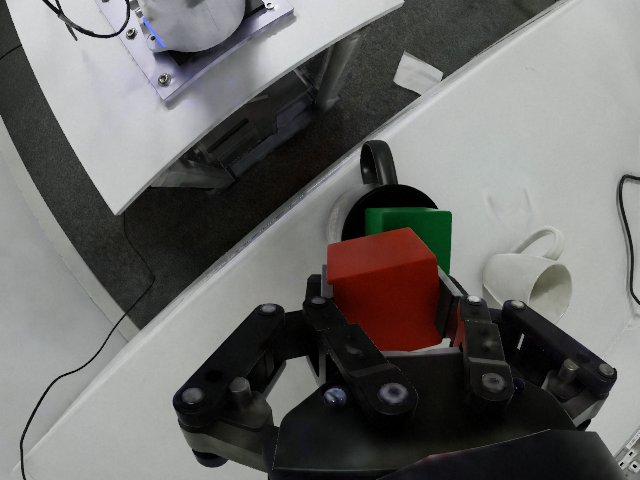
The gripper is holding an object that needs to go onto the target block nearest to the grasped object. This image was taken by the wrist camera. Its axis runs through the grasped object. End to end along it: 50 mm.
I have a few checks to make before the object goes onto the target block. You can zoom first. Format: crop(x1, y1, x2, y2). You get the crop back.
crop(220, 160, 530, 470)
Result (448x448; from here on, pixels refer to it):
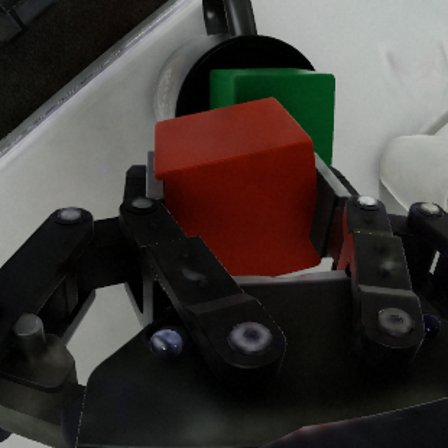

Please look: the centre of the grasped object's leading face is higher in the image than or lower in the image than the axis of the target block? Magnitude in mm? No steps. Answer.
lower, 11.4 mm

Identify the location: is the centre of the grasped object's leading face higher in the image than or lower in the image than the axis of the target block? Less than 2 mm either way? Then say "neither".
lower

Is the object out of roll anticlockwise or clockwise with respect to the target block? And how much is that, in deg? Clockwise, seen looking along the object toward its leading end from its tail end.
anticlockwise, 12°

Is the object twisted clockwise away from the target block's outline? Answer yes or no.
No

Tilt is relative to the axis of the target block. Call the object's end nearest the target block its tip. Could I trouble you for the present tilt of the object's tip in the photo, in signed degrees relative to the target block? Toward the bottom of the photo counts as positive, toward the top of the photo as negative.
-9°

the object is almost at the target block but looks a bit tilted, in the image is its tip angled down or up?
its tip is angled up.

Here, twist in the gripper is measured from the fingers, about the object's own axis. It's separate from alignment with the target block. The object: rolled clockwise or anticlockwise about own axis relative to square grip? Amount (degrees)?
anticlockwise, 14°

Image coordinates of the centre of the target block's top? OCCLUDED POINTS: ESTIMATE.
[287, 129]

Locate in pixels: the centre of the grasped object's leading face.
[225, 163]

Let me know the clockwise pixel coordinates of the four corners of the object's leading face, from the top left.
[153, 121], [274, 95], [288, 199], [178, 223]

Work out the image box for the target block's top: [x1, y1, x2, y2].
[234, 73, 336, 186]

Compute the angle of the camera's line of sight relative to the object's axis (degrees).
25°

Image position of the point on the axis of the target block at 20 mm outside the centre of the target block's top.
[306, 138]

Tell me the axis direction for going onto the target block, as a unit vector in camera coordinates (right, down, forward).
[-0.09, -0.16, 0.98]

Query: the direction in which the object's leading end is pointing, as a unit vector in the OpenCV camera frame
[0.02, -0.31, 0.95]

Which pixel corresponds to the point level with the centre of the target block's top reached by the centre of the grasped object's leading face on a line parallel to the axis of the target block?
[218, 156]
